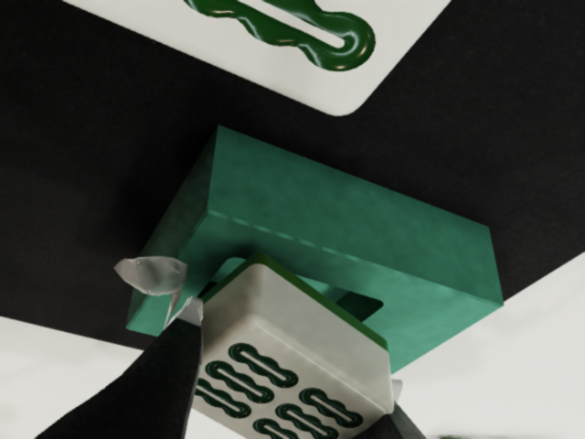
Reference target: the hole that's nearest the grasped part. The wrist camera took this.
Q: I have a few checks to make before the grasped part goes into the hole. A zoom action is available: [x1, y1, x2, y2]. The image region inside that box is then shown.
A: [110, 79, 470, 439]
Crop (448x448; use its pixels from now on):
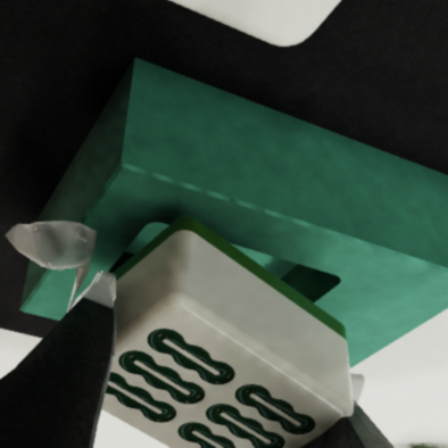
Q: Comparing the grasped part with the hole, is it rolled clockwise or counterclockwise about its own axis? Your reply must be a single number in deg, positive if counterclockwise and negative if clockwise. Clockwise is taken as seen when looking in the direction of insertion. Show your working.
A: Across its leading end, its midline runs from [128, 256] to [292, 364]
Matched to the hole, that would run from [114, 273] to [309, 350]
So it's rolled about 14° clockwise
=> -14
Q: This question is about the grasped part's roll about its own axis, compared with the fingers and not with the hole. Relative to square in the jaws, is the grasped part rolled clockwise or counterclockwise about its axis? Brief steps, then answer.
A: Across its leading end, its midline runs from [128, 256] to [292, 364]
Square in the fingers, that would run from [115, 271] to [307, 352]
So it's rolled about 13° clockwise
=> clockwise
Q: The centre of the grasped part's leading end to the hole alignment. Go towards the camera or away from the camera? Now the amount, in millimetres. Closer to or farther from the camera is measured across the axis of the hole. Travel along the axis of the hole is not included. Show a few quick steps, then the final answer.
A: Leading end at [215, 313], hole at [215, 286]
Gap along the axis ≈ 10.3 mm
Pushed straight in, it lands at [216, 268]
Its miss has a component of 17.5 px towards the camera
Scale that way ≈ 2.37 px/mm
Offset = 17.5 / 2.37 = 7.4 mm
=> 7.4 mm away
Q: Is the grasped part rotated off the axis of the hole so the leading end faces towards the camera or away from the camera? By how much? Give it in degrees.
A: 16° away
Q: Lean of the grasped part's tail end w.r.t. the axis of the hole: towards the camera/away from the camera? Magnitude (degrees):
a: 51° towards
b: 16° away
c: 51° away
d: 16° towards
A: d
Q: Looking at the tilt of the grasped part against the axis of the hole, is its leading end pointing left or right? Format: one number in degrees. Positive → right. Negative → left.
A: 1
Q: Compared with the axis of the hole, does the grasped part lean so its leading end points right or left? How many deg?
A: 1° right
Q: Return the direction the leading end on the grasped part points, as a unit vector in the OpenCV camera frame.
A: [0.04, -0.60, 0.80]
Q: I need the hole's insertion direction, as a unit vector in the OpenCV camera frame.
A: [0.03, -0.80, 0.60]
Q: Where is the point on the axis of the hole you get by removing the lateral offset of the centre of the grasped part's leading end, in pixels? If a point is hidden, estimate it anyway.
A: [213, 329]
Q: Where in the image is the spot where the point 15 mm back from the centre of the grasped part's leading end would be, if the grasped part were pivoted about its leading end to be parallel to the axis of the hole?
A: [212, 384]
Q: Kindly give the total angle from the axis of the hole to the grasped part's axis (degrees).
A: 16
